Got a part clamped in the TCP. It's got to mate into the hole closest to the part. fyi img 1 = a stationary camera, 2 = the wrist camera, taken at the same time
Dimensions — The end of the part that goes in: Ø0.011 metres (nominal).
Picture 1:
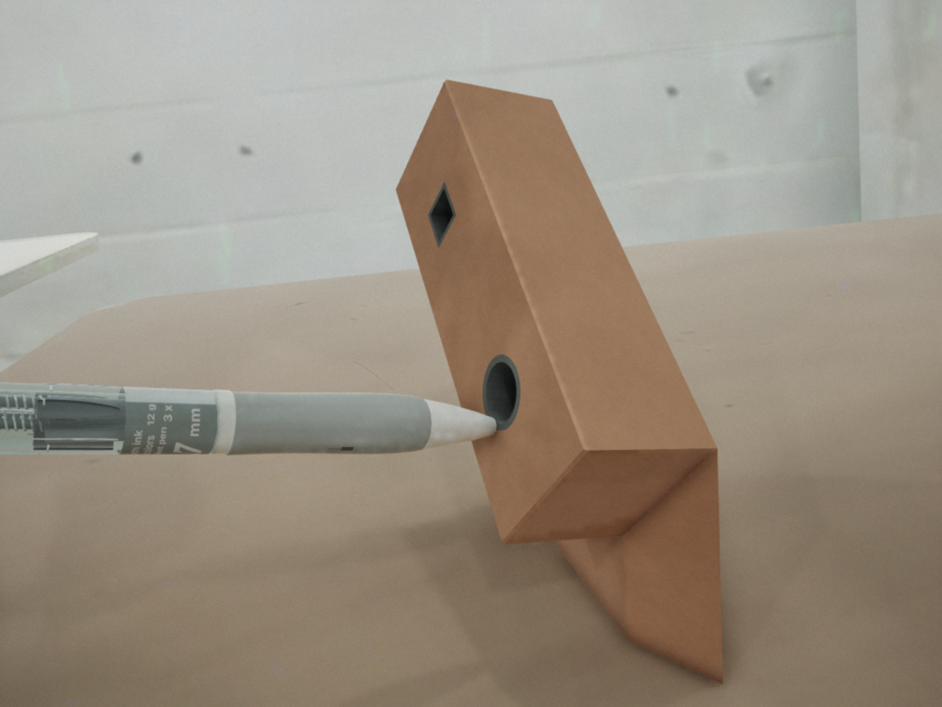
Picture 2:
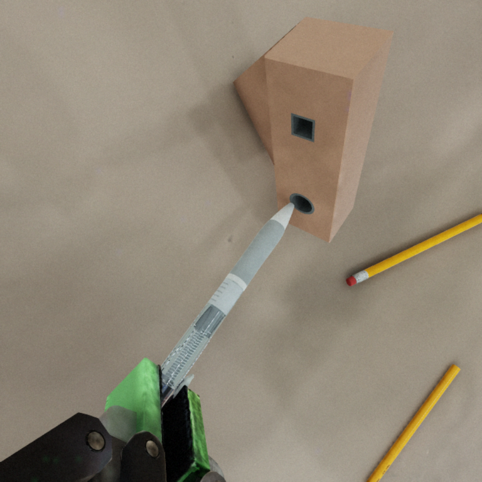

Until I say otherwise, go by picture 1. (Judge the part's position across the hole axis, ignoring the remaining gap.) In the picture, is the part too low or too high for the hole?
It's too low in the picture.
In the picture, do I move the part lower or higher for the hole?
Move it higher in the picture.
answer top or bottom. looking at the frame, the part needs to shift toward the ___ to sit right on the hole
top
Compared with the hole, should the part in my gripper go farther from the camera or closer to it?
It should go closer to the camera.
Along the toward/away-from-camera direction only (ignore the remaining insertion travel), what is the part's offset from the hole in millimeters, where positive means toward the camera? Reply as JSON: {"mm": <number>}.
{"mm": -2.6}
